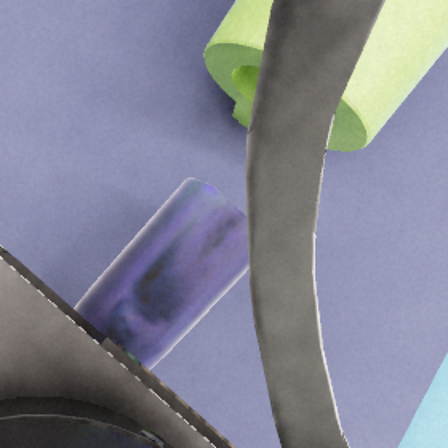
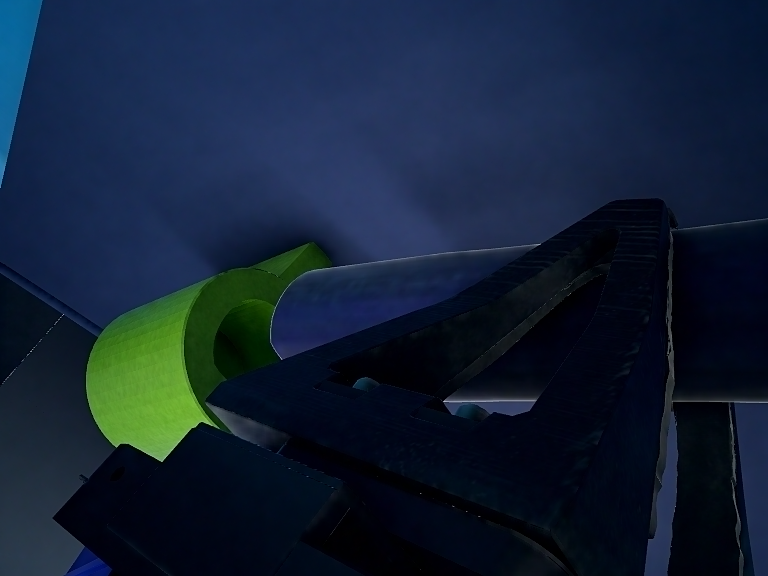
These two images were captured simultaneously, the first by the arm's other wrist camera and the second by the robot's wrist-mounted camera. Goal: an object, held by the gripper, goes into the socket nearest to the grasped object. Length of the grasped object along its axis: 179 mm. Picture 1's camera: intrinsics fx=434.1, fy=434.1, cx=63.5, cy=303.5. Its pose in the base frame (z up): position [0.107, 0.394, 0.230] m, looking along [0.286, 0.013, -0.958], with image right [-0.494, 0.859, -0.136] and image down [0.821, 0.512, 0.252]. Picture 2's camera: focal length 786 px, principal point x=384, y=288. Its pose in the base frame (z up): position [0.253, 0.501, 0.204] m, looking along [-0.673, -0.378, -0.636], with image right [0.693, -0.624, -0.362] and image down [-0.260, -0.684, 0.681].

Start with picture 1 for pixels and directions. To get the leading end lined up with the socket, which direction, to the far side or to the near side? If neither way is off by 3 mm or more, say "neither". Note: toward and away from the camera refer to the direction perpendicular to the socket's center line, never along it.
Far side
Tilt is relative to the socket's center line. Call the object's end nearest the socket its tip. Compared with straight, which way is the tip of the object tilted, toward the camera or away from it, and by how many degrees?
Away from the camera, 6.6°
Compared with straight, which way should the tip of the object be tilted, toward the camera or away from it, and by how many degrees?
Toward the camera, 6.6°
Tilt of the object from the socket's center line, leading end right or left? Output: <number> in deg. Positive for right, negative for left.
6.3
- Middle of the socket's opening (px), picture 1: x=279, y=100
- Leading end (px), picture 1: x=227, y=211
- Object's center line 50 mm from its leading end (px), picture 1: x=120, y=328
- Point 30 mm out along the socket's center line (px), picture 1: x=216, y=187
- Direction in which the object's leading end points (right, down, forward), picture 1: [0.65, -0.74, -0.19]
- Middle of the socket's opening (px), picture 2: x=261, y=355
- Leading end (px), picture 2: x=316, y=334
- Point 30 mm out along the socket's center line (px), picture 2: x=328, y=336
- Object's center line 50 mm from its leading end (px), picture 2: x=472, y=326
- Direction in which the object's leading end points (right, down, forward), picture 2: [-0.75, 0.07, 0.65]
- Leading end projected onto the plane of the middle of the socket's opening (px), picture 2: x=238, y=356
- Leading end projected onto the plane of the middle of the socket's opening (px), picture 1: x=304, y=108
